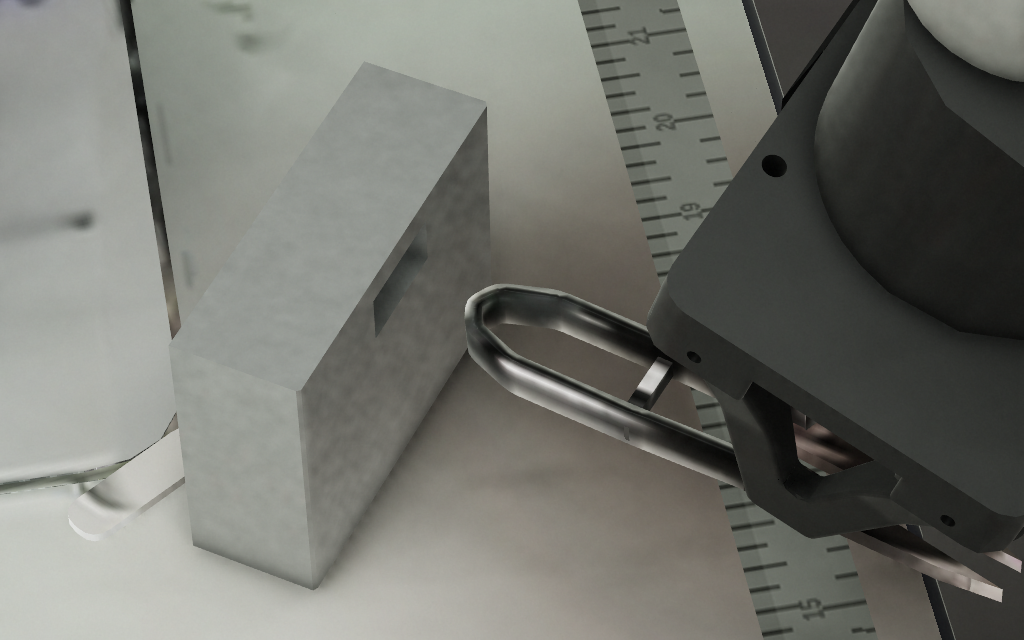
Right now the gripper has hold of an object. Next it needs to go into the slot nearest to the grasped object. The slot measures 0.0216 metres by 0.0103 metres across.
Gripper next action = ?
Tilt the object's rear end 5° toward the top of the picture and 4° away from the viewer, pivoting on its leading end. Roll it 4° clockwise, as seen from its rear end. Move the object 2 mm toward the top of the picture and 3 mm toward the viewer. Then slide it straight in.

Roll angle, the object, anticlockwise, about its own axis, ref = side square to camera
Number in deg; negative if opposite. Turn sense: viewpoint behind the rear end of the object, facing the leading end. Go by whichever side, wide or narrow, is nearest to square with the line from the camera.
-32
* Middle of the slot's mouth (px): [400, 279]
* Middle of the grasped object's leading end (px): [470, 312]
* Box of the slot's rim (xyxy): [373, 220, 427, 338]
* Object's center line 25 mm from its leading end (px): [587, 365]
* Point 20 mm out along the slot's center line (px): [500, 313]
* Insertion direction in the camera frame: [-0.90, -0.31, 0.29]
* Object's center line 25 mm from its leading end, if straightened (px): [595, 355]
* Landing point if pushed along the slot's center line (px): [402, 288]
